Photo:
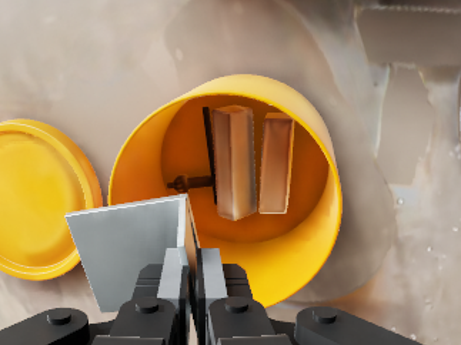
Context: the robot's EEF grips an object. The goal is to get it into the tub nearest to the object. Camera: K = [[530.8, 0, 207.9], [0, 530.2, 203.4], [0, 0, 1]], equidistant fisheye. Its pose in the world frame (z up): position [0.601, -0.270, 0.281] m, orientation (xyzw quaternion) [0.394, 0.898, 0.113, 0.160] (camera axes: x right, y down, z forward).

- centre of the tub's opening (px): (221, 210)
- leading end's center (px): (140, 256)
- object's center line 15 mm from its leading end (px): (135, 279)
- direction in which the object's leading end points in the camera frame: [-0.01, -0.39, 0.92]
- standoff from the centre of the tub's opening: 80.3 mm
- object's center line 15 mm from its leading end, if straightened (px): (125, 277)
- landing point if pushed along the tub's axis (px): (194, 185)
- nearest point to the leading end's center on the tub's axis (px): (179, 291)
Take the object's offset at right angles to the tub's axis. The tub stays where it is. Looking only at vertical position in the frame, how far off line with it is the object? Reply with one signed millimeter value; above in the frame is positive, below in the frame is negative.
+11.8 mm
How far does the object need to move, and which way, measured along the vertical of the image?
11.8 mm toward the bottom
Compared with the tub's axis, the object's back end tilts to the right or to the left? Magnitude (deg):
11.9° right
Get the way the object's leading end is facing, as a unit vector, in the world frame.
[0.09, -0.19, -0.98]
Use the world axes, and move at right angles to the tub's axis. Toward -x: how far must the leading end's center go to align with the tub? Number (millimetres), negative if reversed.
-0.3
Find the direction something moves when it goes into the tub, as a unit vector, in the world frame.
[0.00, 0.00, -1.00]
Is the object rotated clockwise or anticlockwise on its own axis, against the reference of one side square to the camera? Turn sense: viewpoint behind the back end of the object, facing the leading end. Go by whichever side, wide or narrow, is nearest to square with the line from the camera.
anticlockwise
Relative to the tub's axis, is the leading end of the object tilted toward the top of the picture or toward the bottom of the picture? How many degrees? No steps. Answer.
3.0° up
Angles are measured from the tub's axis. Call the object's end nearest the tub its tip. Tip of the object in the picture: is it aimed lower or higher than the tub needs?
higher
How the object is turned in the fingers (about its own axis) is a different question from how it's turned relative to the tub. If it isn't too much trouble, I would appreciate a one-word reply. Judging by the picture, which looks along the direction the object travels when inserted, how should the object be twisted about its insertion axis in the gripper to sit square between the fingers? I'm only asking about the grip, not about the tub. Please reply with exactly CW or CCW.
CW
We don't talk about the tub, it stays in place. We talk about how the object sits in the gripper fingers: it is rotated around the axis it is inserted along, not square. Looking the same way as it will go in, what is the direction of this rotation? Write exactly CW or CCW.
CCW
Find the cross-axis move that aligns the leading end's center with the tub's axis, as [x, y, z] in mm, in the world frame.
[0.3, 17.7, 0.0]
